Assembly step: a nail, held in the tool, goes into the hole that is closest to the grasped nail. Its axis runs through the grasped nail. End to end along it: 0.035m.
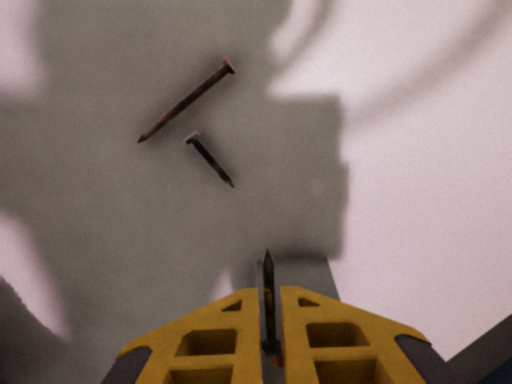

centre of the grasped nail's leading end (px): (271, 349)
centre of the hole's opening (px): (281, 357)
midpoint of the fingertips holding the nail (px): (269, 298)
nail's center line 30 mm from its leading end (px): (268, 264)
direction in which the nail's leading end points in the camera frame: [0.05, 0.90, 0.44]
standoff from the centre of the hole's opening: 5.6 mm
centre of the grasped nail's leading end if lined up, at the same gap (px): (280, 343)
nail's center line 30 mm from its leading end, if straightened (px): (265, 262)
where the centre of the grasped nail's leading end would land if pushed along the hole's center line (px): (272, 363)

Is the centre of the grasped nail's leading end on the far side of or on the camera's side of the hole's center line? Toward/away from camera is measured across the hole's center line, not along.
camera's side

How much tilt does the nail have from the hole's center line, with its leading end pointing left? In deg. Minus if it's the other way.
1

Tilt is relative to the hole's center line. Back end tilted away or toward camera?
toward

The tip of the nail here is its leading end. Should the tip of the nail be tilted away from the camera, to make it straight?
No
